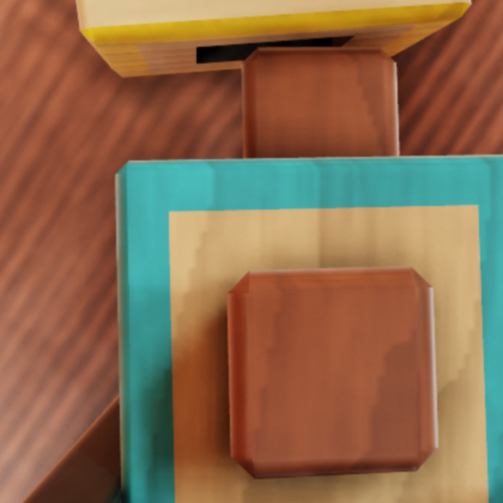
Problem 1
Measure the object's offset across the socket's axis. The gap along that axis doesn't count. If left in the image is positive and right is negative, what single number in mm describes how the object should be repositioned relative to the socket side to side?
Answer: +4 mm

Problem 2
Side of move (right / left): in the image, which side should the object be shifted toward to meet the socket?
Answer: Left

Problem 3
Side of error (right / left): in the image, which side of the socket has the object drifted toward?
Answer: Right

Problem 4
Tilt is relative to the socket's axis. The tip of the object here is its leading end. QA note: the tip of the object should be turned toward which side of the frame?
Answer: Left

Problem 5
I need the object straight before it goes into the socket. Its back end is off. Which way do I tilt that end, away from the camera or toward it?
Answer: Away from the camera.

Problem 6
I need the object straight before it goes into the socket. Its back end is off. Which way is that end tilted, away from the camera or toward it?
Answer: Toward the camera.

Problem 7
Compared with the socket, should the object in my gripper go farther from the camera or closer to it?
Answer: It should go farther from the camera.
